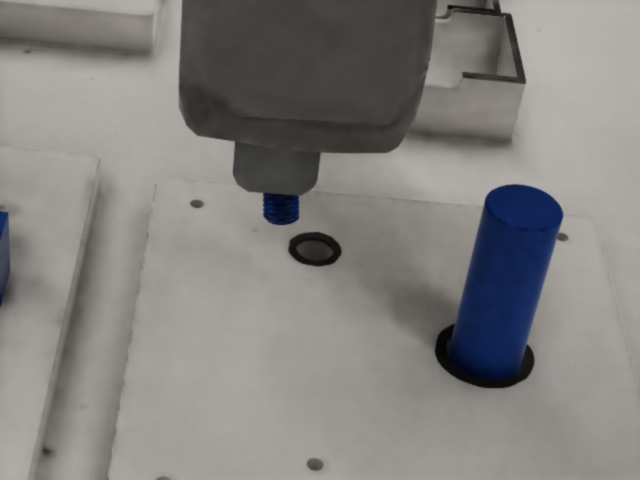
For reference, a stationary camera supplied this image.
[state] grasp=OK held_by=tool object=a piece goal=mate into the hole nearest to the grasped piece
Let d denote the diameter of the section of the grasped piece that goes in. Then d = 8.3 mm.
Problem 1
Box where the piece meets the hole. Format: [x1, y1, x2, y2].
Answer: [200, 170, 360, 330]
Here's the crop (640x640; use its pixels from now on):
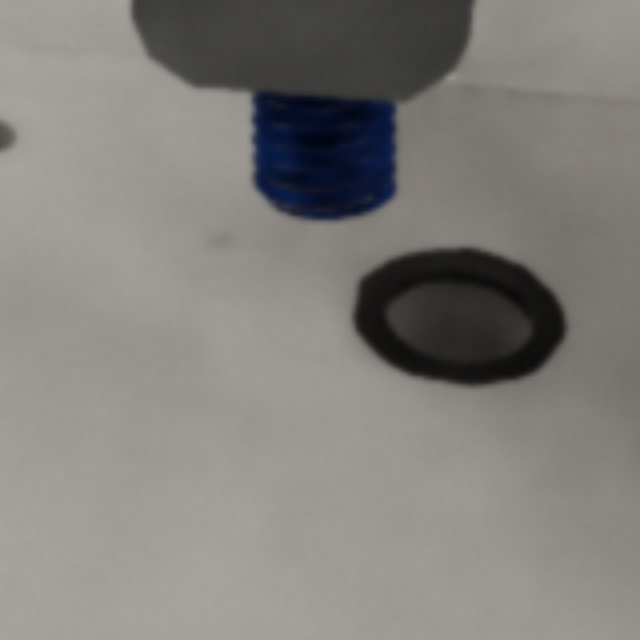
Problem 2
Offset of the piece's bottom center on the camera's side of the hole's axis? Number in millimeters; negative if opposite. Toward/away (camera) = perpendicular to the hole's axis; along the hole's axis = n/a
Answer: 2.6
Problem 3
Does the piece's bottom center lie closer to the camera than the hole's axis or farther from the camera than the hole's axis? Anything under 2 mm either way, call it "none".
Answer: closer
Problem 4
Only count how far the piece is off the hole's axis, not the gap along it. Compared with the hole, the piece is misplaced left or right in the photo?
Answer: Left
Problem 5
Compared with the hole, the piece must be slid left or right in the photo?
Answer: Right
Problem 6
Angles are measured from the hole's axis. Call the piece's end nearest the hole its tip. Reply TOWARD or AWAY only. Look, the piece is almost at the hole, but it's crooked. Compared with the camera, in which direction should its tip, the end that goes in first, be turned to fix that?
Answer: AWAY
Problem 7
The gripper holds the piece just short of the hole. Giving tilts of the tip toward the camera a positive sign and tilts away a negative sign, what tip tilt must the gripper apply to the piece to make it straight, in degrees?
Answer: -7.4°
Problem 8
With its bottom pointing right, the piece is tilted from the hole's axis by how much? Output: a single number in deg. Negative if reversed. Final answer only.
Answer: 7.5
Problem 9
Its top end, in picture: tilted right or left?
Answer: left
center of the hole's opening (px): (459, 315)
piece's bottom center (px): (325, 187)
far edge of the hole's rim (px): (464, 270)
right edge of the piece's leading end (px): (397, 188)
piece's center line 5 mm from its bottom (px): (322, 110)
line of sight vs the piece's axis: 61.1 degrees
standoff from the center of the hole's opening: 10.1 mm
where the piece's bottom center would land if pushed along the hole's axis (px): (309, 324)
